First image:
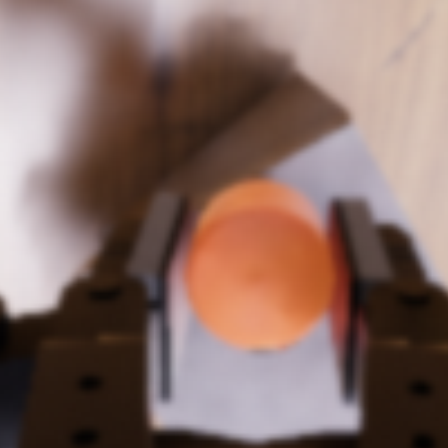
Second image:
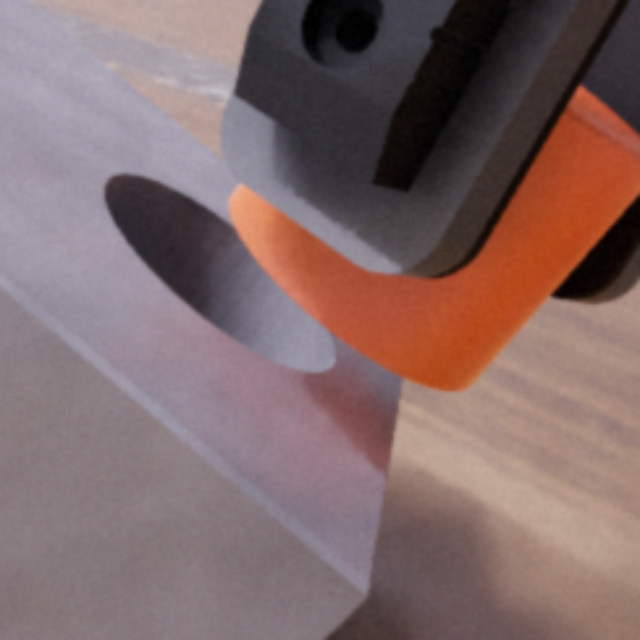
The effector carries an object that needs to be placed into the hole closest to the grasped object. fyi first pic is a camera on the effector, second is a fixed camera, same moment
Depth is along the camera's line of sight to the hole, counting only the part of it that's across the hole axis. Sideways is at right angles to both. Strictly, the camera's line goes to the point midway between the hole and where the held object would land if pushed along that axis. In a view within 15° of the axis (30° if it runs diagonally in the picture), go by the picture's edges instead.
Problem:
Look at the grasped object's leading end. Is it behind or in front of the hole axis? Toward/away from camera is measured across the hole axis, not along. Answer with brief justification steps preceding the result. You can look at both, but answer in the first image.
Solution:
The first image: leading end at (260, 246), hole at (260, 289)
The second image: leading end at (351, 284), hole at (221, 268)
Let g be the gap along the axis, d the offset away from the first image's camera, and s the offset to the right in the first image
s ≈ -2.2 mm
In the first image it looks -8.6 mm out along the axis: 0.29 g + 0.96 d + 0.02 s = -8.6
In the second image it looks 6.4 mm out along the axis: 0.95 g + 0.21 d - 0.22 s = 6.4
Solving: g = 8.8 mm, d = -11.6 mm
So: In front
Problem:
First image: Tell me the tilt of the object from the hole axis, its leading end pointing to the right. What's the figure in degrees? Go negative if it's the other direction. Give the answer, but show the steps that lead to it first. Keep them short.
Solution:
Leading end at (260, 246)
20 mm back along its center line: (259, 272)
If it were straight, that would be at (253, 271)
The difference has a component of 6.5 px to the right
At about 5.56 px/mm, that's 6.5 / 5.56 = 1.2 mm
Its back end leans asin(1.2 / 20) = 3° that way, so its leading end points to the left
So: -3
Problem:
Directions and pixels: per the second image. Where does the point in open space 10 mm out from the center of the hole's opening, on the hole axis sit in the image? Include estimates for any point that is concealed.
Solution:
(285, 192)
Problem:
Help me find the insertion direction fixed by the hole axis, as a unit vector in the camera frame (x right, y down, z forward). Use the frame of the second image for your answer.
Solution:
[-0.58, 0.74, 0.33]
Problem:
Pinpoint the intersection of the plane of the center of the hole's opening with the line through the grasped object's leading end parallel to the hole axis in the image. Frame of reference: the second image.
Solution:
(290, 352)
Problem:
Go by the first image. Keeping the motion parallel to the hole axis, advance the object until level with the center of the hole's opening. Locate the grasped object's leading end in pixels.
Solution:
(263, 236)
